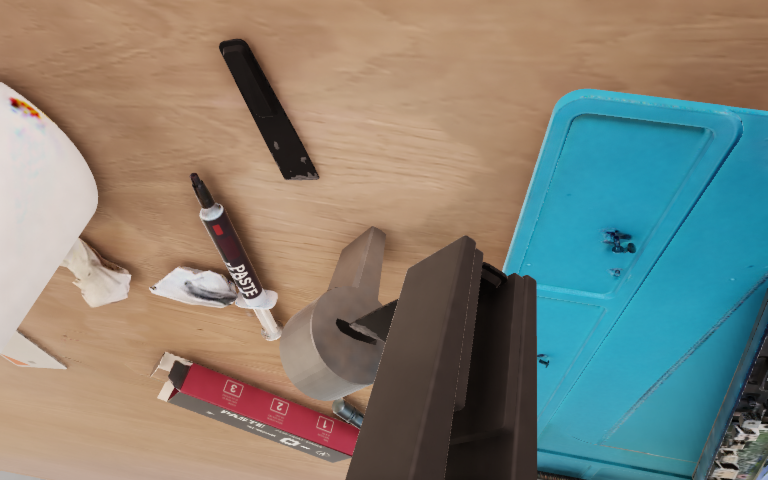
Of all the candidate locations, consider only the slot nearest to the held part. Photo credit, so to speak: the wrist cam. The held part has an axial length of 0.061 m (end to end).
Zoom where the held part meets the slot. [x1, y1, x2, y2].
[260, 270, 430, 440]
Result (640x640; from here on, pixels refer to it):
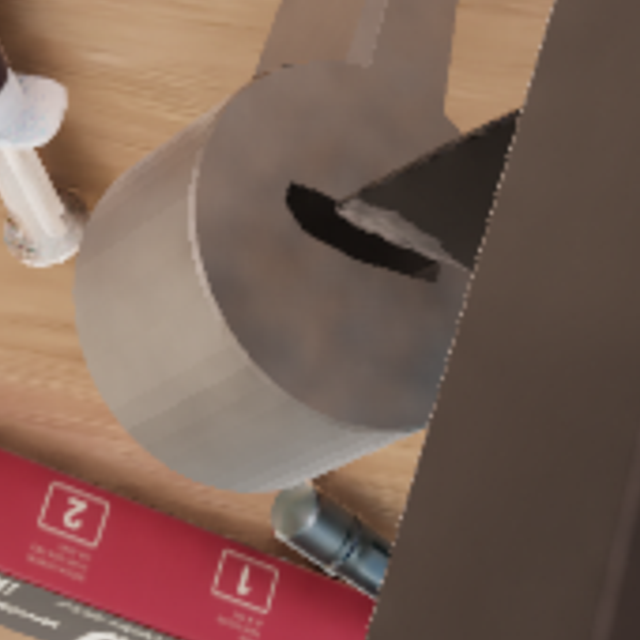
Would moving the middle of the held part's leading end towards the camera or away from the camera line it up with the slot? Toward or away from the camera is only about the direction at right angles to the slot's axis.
away
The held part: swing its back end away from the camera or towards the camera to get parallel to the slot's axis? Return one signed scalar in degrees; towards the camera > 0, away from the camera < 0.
-3
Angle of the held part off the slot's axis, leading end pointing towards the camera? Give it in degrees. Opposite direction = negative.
-3
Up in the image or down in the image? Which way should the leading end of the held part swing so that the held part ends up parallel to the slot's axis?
down
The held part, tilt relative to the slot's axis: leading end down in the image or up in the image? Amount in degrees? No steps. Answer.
2° up
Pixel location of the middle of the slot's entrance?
(363, 238)
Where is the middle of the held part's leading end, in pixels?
(399, 242)
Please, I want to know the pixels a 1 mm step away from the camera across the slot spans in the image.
8.2
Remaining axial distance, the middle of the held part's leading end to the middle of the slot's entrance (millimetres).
17 mm
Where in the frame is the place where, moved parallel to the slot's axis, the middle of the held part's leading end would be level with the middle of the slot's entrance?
(297, 299)
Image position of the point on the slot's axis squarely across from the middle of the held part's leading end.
(465, 179)
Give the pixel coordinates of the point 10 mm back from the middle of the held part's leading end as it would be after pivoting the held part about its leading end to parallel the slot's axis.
(465, 206)
